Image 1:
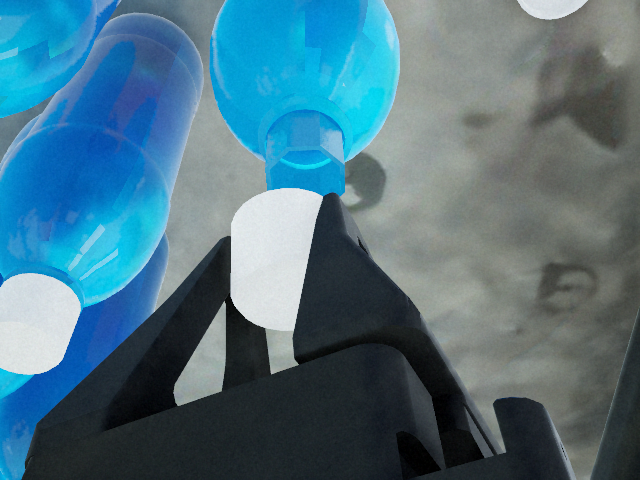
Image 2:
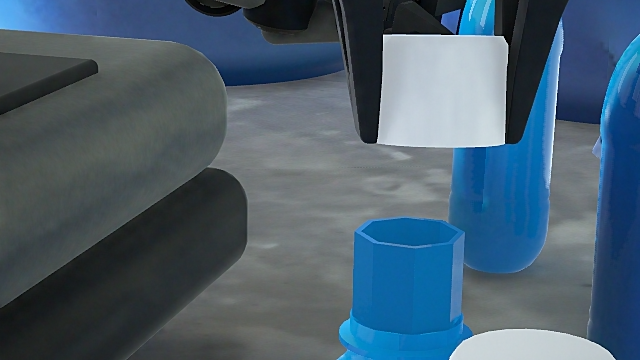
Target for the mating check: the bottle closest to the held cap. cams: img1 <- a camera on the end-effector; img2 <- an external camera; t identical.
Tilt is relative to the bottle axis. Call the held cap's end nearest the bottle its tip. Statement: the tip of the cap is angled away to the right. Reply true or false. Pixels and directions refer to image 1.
false
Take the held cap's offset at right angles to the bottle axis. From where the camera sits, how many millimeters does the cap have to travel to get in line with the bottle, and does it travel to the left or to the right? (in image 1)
5.2 mm, to the right
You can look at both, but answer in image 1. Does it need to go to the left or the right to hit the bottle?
right
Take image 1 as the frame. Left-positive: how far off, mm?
5.2 mm
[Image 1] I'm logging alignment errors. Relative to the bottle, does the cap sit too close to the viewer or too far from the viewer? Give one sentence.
It sits too far from the viewer.
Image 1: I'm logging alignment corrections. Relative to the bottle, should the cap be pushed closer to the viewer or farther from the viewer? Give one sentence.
It should be pushed closer to the viewer.
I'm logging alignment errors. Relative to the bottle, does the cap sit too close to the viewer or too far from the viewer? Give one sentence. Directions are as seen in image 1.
It sits too far from the viewer.
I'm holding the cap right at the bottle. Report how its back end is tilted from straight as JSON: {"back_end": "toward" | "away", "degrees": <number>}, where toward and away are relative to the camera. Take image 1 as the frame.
{"back_end": "away", "degrees": 8}
